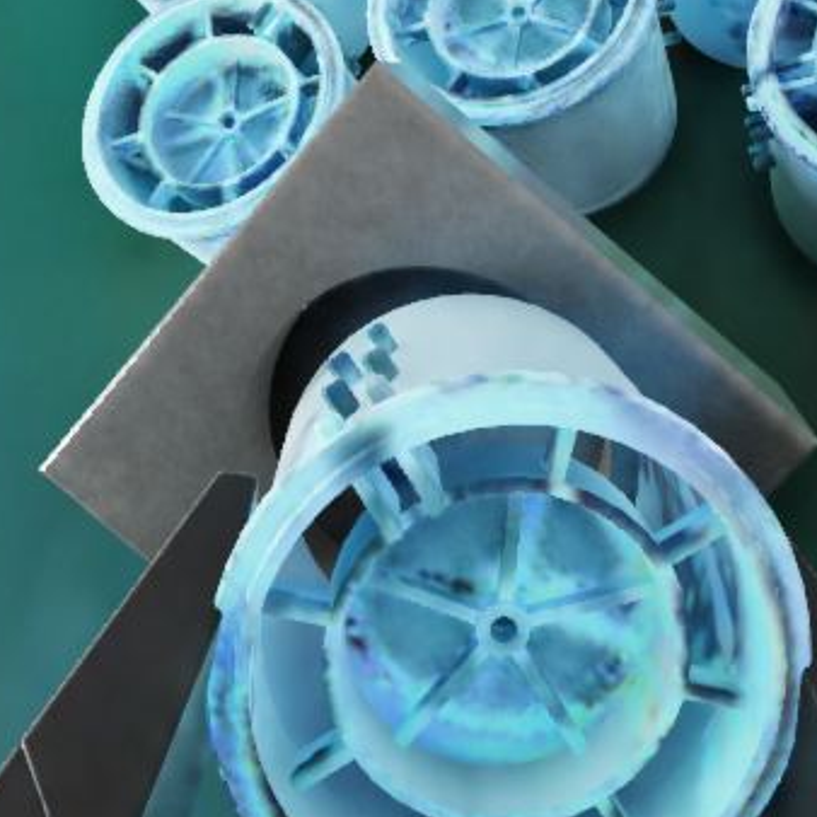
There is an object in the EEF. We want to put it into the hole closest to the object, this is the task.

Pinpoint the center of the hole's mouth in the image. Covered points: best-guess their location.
(422, 450)

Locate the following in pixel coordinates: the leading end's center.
(467, 474)

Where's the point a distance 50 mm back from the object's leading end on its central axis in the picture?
(509, 654)

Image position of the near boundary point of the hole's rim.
(475, 274)

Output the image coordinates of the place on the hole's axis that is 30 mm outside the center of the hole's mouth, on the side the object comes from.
(391, 535)

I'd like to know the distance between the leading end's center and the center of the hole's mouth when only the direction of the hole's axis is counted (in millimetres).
5 mm

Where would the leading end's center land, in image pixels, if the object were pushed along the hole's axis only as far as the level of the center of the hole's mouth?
(470, 462)

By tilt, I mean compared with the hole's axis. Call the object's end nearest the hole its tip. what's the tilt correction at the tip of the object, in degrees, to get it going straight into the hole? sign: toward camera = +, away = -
+3.4°

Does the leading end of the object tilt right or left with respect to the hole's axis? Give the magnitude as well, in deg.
Left, 8.6 deg
